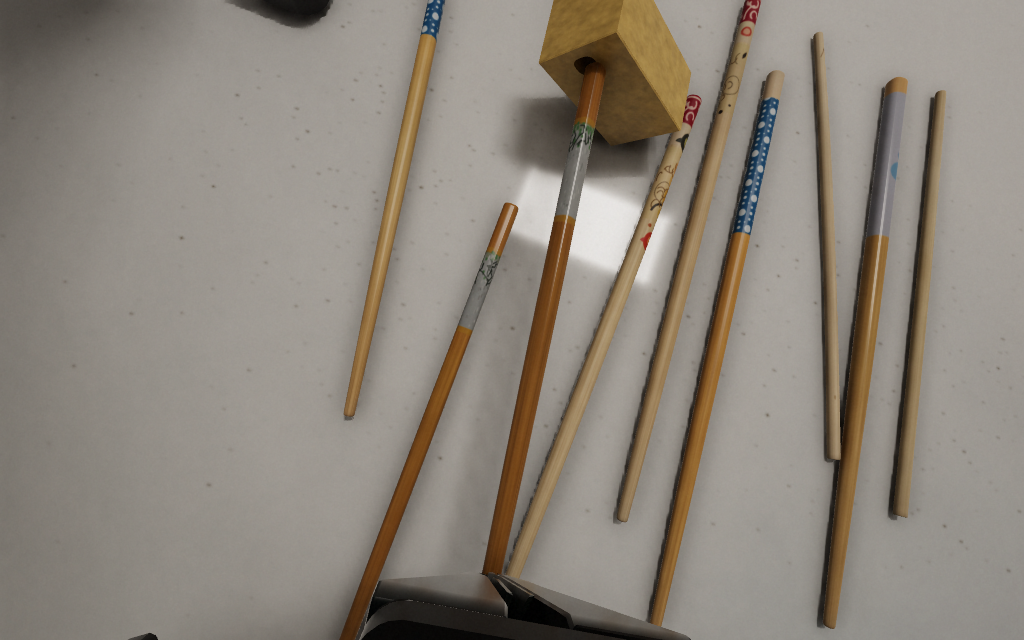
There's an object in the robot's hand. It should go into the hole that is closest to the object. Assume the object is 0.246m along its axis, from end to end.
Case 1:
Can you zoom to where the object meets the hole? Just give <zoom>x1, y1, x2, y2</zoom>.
<zoom>550, 20, 670, 140</zoom>
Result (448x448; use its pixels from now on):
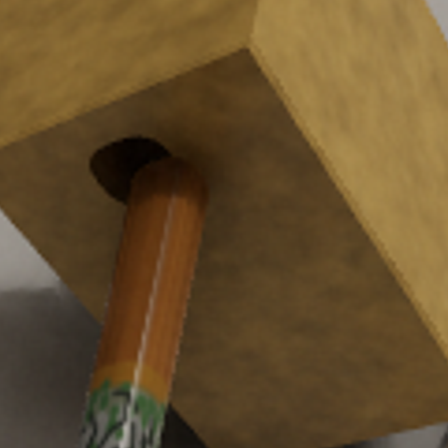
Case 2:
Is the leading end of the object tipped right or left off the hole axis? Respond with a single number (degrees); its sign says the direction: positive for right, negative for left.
0
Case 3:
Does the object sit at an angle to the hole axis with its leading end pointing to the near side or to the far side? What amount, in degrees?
1 degree to the near side
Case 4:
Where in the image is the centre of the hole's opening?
[135, 171]
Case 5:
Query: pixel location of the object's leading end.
[172, 180]
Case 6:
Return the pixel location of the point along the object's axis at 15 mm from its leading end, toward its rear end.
[142, 325]
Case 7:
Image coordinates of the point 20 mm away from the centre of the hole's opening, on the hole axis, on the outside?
[93, 362]
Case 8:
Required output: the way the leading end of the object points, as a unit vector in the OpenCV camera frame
[0.21, -0.97, 0.13]
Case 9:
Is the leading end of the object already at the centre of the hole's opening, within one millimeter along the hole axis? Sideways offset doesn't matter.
yes
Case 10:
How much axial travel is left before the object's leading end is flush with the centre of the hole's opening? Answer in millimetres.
1 mm
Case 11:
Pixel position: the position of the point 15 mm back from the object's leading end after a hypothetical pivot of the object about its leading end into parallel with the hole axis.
[141, 323]
